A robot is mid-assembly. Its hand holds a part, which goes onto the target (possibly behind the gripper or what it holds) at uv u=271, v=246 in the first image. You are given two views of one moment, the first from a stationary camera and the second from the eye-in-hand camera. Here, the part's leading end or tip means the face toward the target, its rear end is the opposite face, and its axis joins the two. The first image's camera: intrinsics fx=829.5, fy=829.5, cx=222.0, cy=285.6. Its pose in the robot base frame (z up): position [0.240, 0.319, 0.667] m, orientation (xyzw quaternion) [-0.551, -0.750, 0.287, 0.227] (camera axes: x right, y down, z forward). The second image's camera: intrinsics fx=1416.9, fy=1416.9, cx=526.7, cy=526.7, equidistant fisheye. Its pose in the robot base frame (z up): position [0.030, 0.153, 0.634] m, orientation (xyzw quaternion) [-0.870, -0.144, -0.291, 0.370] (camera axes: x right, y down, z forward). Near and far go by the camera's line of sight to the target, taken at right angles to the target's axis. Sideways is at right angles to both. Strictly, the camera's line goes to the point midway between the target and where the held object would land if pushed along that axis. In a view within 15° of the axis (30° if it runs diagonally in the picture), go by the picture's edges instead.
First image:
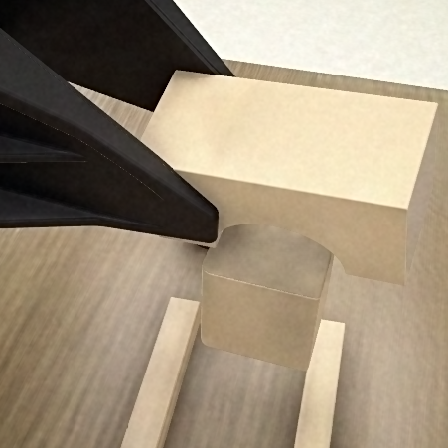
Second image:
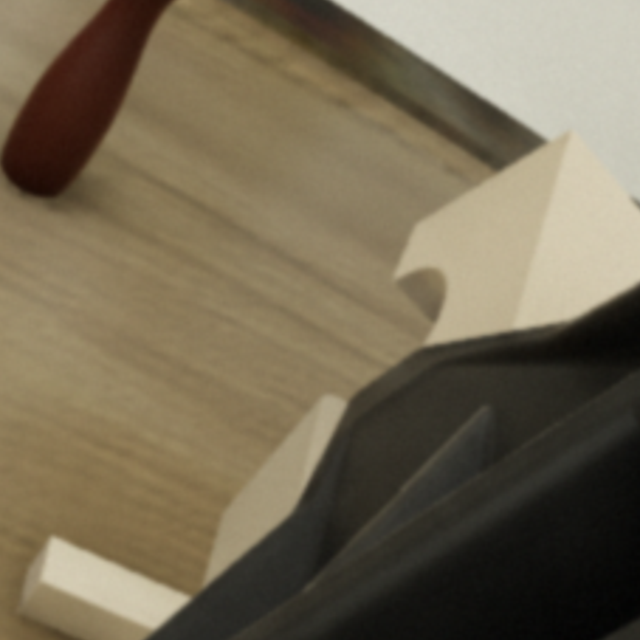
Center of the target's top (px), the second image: (398, 508)

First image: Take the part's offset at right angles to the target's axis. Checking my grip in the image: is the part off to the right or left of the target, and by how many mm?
Right, 4.5 mm
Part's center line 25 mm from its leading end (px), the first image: (282, 144)

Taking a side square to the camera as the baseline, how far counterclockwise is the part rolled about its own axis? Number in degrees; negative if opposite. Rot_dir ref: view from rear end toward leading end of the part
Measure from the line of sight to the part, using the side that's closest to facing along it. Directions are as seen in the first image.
-24.2
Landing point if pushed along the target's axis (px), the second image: (387, 479)
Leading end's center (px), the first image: (293, 213)

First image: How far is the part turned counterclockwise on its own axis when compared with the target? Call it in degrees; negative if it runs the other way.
-3.6

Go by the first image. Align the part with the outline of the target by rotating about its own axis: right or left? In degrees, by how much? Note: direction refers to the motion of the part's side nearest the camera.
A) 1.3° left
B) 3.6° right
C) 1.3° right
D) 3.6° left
B
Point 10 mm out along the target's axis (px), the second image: (441, 464)
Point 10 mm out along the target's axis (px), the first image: (274, 217)
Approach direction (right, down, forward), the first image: [-0.02, 0.68, 0.73]
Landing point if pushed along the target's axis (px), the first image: (290, 244)
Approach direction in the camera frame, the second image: [-0.61, 0.56, 0.56]
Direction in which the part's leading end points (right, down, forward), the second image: [-0.77, 0.35, 0.54]
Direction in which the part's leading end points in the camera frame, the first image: [0.17, 0.53, 0.83]
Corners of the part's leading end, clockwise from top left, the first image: (198, 150), (433, 187), (405, 286), (158, 237)

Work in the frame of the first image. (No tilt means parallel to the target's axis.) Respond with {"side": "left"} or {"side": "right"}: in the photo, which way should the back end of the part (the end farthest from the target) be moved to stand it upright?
{"side": "right"}

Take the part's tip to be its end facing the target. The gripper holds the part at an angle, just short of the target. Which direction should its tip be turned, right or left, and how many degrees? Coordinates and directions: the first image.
Left, 9.7 degrees
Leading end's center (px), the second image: (433, 432)

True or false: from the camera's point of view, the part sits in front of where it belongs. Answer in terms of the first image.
False

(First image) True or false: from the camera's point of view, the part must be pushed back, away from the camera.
False

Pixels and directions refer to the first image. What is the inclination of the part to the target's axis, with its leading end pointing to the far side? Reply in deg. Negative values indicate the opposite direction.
11.7

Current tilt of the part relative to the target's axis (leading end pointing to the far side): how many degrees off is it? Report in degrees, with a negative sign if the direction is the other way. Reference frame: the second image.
2.0

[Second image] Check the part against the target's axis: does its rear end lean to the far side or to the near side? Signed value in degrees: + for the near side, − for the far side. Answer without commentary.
2.0
